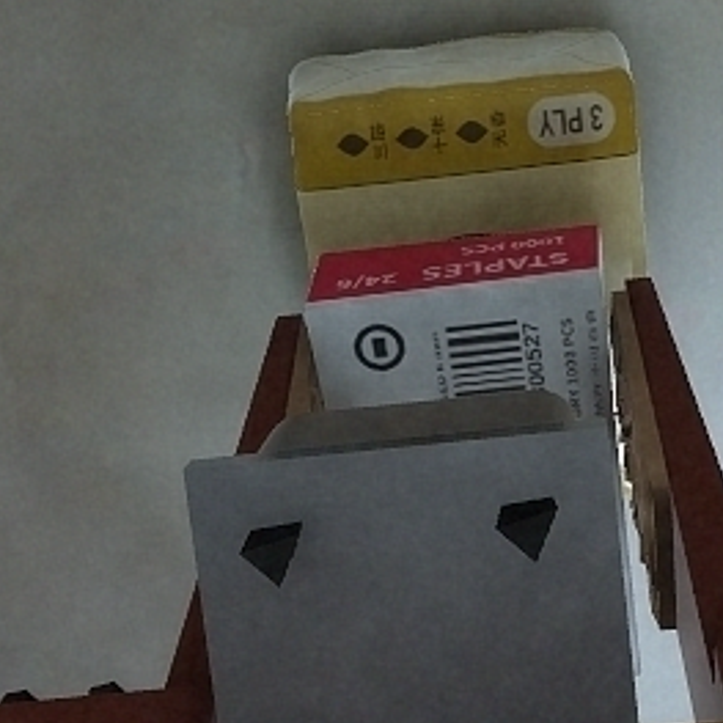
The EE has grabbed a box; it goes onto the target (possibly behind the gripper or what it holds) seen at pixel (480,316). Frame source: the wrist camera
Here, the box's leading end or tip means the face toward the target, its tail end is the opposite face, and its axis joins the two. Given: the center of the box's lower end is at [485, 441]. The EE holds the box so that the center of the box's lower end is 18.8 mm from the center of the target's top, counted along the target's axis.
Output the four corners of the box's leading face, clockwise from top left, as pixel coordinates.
[317, 250], [598, 221], [629, 606], [389, 628]

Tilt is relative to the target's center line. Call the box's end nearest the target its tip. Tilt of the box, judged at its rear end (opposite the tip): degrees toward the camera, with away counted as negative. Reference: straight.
-3°

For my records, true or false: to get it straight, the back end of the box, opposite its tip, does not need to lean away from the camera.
True

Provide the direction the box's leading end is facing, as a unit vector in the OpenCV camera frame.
[-0.01, -0.44, 0.90]

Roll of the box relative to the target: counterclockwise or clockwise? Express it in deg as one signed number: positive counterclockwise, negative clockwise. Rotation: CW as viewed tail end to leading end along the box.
0

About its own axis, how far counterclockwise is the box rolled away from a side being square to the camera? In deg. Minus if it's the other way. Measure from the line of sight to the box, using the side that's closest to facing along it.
5

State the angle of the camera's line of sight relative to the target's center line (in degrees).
28°

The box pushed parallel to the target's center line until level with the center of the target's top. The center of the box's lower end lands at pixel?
[482, 375]

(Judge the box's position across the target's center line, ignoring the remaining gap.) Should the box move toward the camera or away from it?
toward

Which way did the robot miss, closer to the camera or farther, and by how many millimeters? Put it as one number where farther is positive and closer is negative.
+11 mm

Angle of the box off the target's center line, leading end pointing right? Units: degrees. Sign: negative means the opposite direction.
0

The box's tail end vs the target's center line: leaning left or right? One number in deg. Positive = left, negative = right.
0

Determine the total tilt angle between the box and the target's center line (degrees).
3°
